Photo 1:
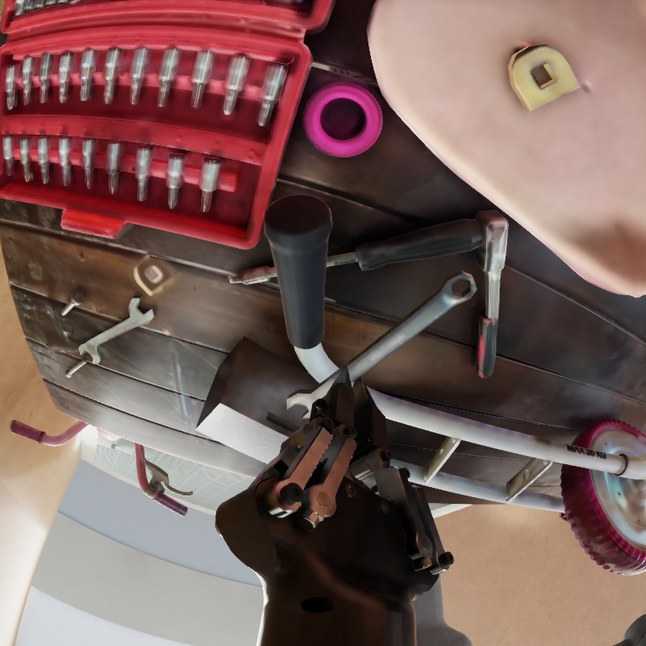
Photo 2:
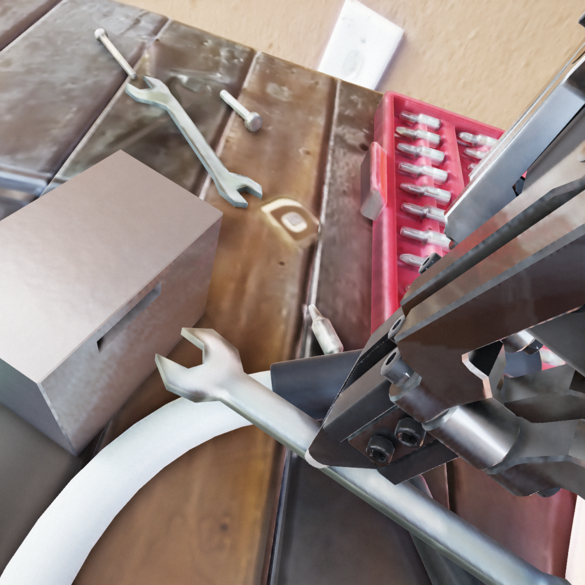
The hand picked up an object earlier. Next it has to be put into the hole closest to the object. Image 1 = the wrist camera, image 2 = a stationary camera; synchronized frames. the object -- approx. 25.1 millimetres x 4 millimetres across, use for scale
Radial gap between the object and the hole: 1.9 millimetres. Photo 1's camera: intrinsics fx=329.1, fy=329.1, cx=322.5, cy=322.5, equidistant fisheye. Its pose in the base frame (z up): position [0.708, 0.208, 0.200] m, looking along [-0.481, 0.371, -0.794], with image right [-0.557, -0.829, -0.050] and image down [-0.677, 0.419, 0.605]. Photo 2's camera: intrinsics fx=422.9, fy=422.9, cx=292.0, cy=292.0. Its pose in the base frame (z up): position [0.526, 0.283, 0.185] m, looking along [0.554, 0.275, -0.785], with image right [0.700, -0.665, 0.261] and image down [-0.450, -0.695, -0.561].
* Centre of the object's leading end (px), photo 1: (294, 412)
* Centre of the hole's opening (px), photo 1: (283, 423)
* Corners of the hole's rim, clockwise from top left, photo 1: (268, 411), (300, 427), (299, 435), (266, 419)
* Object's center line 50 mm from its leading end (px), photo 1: (342, 378)
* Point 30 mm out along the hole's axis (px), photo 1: (307, 405)
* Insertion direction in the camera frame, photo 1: [-0.62, 0.60, 0.50]
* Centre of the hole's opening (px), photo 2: (131, 315)
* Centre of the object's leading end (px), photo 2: (168, 342)
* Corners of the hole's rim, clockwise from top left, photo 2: (96, 341), (161, 281), (160, 293), (99, 353)
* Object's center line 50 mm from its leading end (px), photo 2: (297, 432)
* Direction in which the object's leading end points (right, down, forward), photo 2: [-0.83, -0.54, 0.13]
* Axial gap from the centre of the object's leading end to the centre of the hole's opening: 14.4 mm
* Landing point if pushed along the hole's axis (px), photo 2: (133, 318)
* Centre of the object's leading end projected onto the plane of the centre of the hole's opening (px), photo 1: (283, 420)
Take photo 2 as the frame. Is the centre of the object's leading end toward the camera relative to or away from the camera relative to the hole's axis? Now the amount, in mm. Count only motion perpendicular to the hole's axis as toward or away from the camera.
Away, 2.6 mm
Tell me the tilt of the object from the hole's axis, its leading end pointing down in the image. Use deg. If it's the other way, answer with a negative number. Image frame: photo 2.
-1
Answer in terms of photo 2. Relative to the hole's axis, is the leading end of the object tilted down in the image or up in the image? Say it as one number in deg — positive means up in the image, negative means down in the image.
+1
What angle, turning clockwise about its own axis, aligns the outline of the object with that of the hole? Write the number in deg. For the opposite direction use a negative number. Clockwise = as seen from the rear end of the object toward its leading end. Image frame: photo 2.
-7
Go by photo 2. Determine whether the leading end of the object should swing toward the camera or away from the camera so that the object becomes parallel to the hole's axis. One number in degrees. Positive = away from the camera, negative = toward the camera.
-2
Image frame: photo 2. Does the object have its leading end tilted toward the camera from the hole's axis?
No
